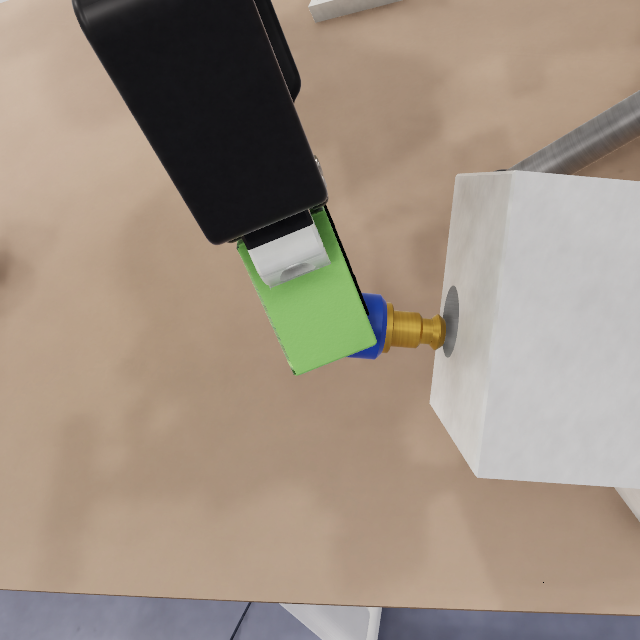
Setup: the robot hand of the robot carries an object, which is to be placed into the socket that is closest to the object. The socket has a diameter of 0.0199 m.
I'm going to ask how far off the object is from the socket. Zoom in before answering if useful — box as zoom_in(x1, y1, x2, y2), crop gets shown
zoom_in(330, 240, 500, 410)
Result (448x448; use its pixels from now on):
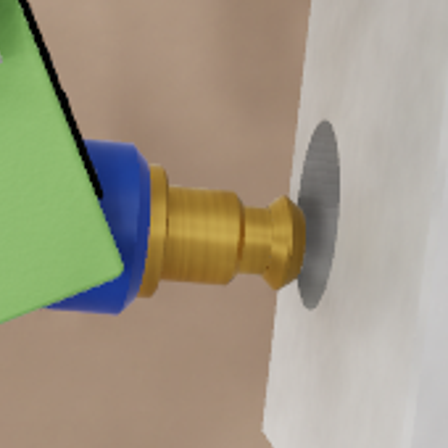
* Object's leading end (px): (298, 244)
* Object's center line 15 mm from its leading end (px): (156, 232)
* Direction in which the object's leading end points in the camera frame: [0.99, 0.09, 0.08]
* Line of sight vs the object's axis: 76 degrees
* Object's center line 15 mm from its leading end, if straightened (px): (156, 233)
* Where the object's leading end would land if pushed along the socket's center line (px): (311, 245)
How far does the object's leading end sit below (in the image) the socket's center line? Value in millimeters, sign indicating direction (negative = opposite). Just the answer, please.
3.2
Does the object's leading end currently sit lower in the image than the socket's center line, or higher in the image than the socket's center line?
Lower
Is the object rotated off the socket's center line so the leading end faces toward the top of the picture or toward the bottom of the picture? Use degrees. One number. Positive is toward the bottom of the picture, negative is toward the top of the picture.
1
